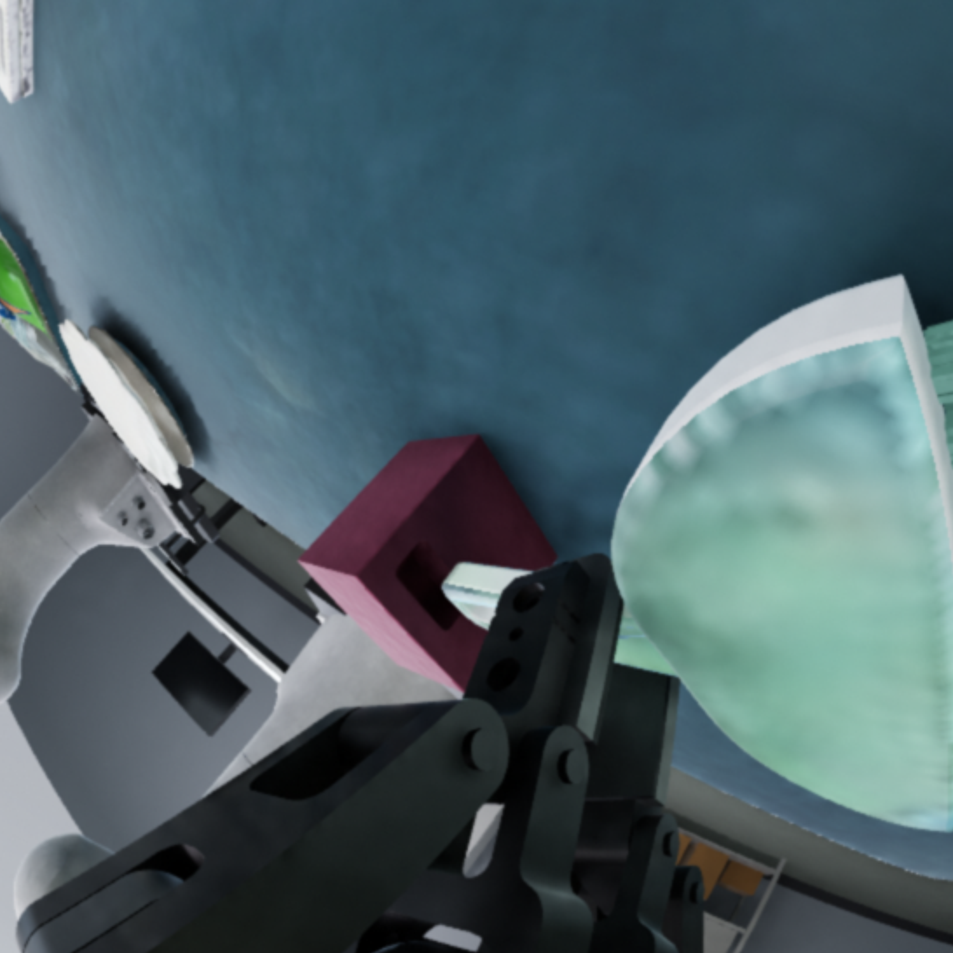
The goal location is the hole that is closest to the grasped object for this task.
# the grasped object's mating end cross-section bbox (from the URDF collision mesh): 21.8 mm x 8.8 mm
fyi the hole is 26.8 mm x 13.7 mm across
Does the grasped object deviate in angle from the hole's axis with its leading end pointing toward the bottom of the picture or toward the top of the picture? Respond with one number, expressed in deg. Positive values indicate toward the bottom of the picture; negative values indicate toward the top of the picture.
0

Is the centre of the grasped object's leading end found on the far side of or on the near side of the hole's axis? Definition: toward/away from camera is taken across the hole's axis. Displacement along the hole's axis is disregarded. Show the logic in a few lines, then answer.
Leading end at [462, 594], hole at [434, 586]
Gap along the axis ≈ 5.2 mm
Pushed straight in, it lands at [451, 592]
Its miss has a component of 17.5 px to the far side
Scale that way ≈ 2.71 px/mm
Offset = 17.5 / 2.71 = 6.5 mm
So: far side

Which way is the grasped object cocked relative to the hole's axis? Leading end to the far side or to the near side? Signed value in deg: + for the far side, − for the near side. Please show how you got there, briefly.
If it were straight, the grasped object would be seen about 41° from end-on
It's seen about 35° from end-on
Its rear end leans 41 - 35 = 6° to the near side, so its leading end points to the far side
So: 6
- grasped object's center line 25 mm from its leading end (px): [519, 606]
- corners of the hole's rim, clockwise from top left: [423, 536], [472, 598], [446, 633], [392, 572]
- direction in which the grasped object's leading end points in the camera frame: [-0.59, 0.03, 0.81]
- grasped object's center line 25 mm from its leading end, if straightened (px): [526, 608]
